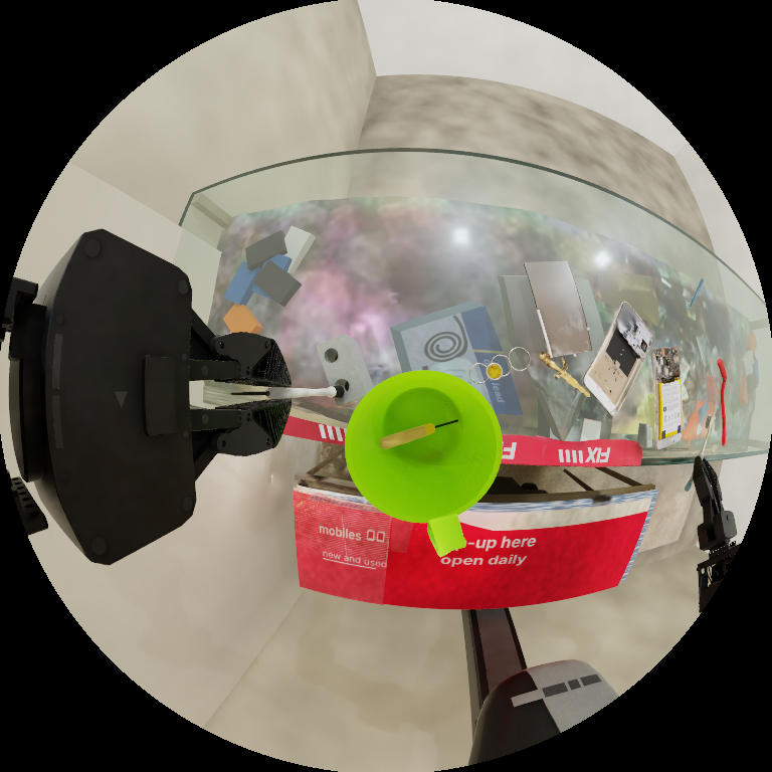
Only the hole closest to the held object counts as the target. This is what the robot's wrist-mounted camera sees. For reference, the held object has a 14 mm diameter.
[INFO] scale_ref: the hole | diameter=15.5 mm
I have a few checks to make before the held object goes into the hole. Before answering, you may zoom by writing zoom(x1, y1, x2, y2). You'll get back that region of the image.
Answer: zoom(280, 320, 390, 430)
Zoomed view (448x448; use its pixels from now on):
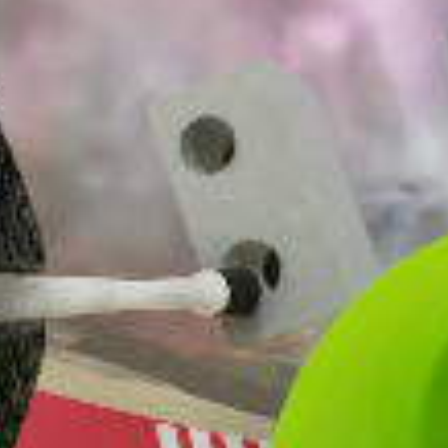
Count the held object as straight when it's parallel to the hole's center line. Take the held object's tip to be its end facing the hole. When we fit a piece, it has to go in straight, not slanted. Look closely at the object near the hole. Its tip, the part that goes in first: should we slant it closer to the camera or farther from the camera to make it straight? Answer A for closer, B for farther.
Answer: B
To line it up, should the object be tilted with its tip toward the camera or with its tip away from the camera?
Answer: Tilt it 15° with its tip away from the camera.
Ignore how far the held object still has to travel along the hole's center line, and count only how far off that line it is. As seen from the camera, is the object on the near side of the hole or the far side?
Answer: far
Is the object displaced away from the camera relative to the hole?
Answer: Yes
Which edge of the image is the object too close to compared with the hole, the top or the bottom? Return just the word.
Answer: bottom
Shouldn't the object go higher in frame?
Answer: Yes
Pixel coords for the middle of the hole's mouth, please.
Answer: [251, 269]
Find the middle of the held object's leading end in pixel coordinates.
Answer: [239, 292]
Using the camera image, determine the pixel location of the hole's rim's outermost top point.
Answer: [250, 238]
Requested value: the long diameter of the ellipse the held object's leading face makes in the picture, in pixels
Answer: 57 px
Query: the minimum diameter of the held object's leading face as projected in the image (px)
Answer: 47 px
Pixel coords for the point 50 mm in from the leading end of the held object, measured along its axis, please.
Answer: [109, 295]
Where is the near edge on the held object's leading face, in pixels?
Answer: [263, 292]
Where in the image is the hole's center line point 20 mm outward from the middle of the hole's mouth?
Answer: [225, 269]
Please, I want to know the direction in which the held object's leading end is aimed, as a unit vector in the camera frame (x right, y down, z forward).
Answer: [0.39, 0.01, 0.92]
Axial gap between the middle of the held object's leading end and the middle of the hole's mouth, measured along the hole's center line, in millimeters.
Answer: Unclear from this far: probably 0 to 17 mm. A closer look would settle it.
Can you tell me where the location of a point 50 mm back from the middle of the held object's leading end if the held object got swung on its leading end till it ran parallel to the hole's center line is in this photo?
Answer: [163, 296]
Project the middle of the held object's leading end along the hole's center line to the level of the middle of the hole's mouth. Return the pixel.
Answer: [243, 292]
